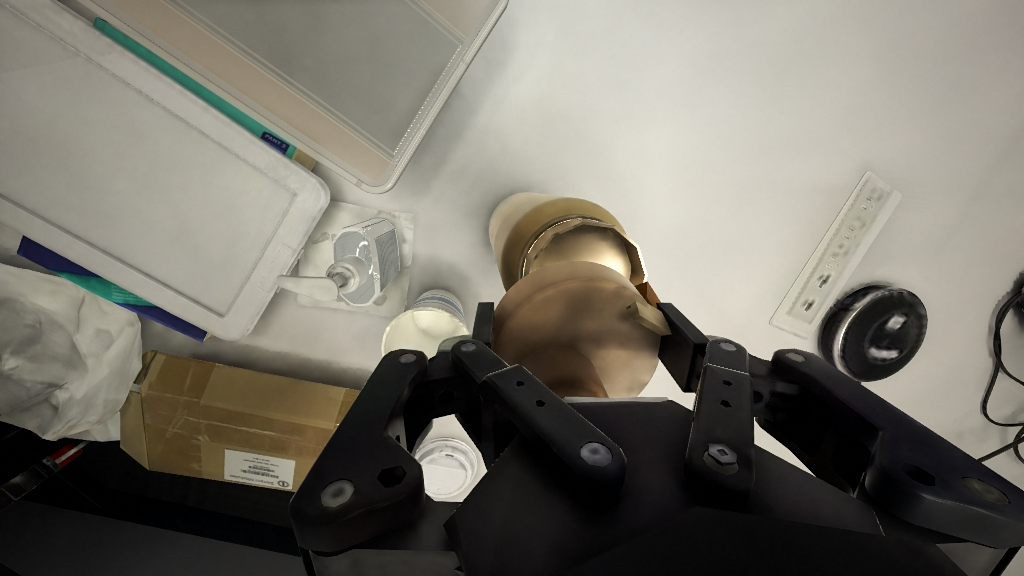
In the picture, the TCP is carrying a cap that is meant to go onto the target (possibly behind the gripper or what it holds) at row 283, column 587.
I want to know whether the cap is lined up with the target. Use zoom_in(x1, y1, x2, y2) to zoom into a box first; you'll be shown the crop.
zoom_in(430, 100, 720, 390)
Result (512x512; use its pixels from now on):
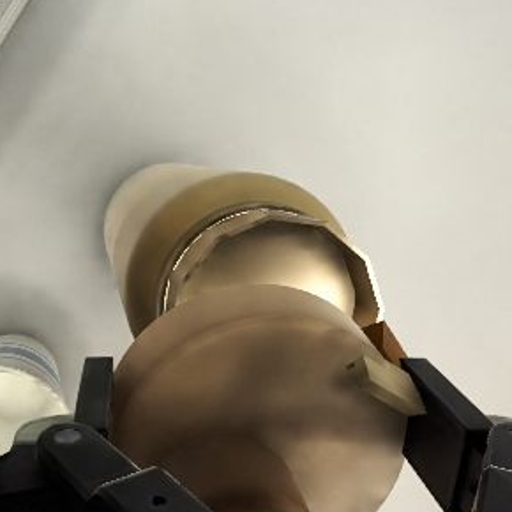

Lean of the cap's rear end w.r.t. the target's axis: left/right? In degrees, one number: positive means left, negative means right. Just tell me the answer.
1
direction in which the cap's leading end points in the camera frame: [-0.09, -0.39, 0.92]

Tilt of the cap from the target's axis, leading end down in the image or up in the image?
up

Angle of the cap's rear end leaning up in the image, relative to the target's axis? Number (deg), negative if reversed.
-7
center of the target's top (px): (277, 324)
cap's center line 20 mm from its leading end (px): (262, 456)
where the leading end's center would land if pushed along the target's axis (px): (221, 380)
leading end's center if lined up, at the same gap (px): (307, 350)
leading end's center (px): (243, 414)

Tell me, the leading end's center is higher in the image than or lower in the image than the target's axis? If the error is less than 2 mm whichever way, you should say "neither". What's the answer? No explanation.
lower

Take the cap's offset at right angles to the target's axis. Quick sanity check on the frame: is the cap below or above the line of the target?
Below
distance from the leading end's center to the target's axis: 24 mm
